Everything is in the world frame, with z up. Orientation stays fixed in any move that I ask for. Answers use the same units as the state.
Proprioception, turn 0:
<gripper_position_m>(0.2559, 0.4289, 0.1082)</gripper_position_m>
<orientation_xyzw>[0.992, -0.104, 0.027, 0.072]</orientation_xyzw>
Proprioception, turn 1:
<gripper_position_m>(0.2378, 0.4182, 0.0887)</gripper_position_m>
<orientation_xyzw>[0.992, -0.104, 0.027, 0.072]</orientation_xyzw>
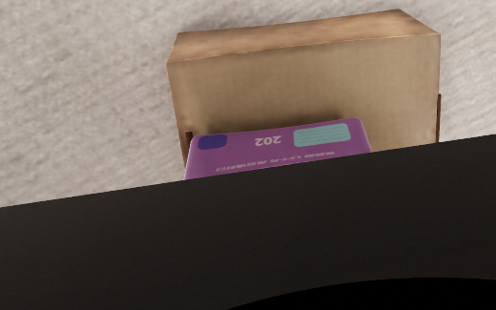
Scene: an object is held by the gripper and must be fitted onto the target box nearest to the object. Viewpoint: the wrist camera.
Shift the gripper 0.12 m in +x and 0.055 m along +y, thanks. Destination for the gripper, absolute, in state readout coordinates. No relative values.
(0.3578, 0.4732, 0.0887)

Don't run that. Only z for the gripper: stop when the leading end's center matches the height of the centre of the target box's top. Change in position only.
(0.0000, 0.0000, -0.0083)

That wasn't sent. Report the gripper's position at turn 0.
(0.2559, 0.4289, 0.1082)
